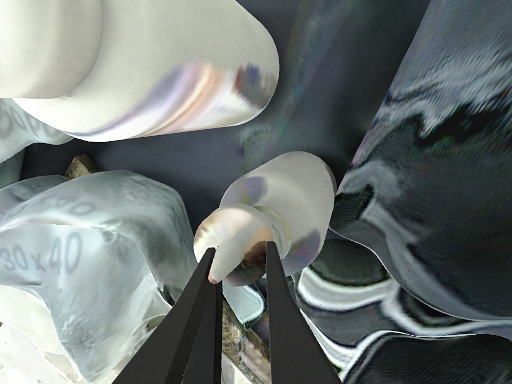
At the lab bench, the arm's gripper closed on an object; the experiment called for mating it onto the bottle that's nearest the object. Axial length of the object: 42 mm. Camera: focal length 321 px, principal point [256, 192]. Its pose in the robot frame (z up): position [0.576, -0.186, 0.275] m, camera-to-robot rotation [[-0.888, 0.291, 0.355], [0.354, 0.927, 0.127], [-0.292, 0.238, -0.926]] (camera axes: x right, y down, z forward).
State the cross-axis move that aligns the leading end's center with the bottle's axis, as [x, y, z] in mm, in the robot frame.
[-4.1, 6.4, 0.0]
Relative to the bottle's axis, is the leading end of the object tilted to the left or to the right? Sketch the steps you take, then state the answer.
Leading end at [238, 239]
30 mm back along its center line: [222, 265]
If it were straight, that would be at [213, 267]
The difference has a component of 8.6 px to the right
At about 2.3 px/mm, that's 8.6 / 2.3 = 3.7 mm
Its back end leans asin(3.7 / 30) = 7° that way, so its leading end points to the left
Final answer: Left
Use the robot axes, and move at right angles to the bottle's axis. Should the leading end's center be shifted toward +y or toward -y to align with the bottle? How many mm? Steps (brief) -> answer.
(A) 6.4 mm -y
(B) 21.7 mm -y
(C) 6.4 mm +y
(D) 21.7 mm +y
Move to the right ≈ 6.2 mm, along [-0.93, 0.37, 0.00]
Move toward the bottom of the picture ≈ 4.4 mm, along [0.37, 0.93, 0.00]
y: 6.2 × 0.37 + 4.4 × 0.93 = 6.4 mm
Final answer: C
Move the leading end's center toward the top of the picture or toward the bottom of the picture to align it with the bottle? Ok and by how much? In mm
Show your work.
Leading end at [238, 239], bottle at [254, 244]
Gap along the axis ≈ 5.8 mm
Pushed straight on, it lands at [242, 235]
Its miss has a component of 8.0 px toward the top of the picture
Scale that way ≈ 1.83 px/mm
Offset = 8.0 / 1.83 = 4.4 mm
Final answer: 4.4 mm down
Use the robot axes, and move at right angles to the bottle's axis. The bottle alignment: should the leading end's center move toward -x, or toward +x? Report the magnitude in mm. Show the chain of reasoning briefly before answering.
Move to the right ≈ 6.2 mm, along [-0.93, 0.37, 0.00]
Move toward the bottom of the picture ≈ 4.4 mm, along [0.37, 0.93, 0.00]
x: 6.2 × -0.93 + 4.4 × 0.37 = -4.1 mm
Final answer: 4.1 mm -x
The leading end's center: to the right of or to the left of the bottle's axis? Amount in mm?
6.2 mm left
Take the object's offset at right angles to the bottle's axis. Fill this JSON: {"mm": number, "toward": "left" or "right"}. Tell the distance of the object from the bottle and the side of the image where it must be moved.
{"mm": 6.2, "toward": "right"}
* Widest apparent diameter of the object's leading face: 75 px
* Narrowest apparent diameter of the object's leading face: 69 px
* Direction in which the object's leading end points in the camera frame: [0.17, -0.21, 0.96]
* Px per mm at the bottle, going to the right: 1.9
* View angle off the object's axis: 24 deg
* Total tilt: 7 deg
